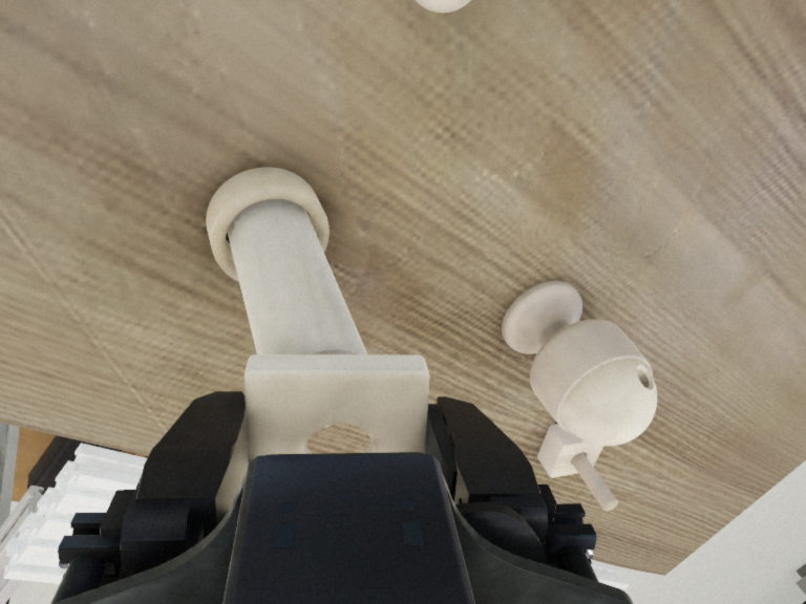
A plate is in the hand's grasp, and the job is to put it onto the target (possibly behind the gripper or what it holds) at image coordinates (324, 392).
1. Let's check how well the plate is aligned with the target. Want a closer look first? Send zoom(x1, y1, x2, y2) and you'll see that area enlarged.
zoom(180, 280, 450, 550)
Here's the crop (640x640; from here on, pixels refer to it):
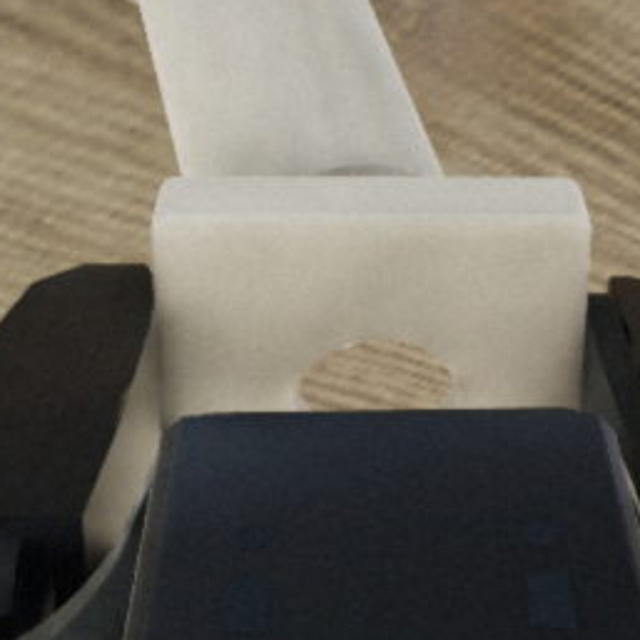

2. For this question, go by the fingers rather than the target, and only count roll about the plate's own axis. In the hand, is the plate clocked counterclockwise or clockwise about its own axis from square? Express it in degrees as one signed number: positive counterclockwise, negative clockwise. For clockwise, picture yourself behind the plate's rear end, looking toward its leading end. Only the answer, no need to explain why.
1

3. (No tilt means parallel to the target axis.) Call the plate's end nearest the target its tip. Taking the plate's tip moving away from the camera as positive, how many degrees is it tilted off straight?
19°

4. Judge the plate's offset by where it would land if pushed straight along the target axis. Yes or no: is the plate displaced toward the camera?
No

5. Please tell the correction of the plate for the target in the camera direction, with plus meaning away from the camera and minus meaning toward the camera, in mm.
-2.2 mm
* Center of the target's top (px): (341, 266)
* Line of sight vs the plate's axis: 33°
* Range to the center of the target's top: 18.4 cm
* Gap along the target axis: 12.7 mm
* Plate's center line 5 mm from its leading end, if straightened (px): (384, 395)
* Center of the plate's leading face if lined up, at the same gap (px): (371, 347)
